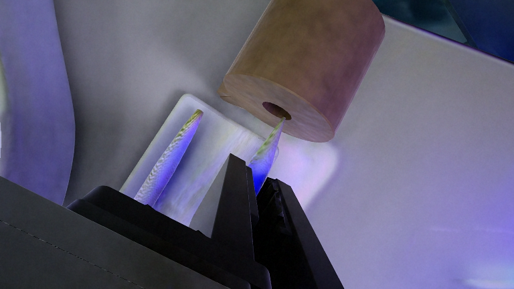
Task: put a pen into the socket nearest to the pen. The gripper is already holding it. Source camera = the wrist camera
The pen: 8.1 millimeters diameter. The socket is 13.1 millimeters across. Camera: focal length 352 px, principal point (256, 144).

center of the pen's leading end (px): (284, 117)
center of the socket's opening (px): (276, 111)
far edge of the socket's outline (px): (274, 115)
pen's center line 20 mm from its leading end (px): (262, 161)
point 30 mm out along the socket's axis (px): (240, 176)
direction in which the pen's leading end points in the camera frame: [0.44, -0.86, 0.26]
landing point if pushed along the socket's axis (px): (285, 115)

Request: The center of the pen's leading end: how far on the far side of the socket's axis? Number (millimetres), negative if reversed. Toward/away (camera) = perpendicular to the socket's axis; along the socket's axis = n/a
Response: 0

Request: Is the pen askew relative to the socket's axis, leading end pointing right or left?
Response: left

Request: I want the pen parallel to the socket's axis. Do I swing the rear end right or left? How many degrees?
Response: left, 1.8°
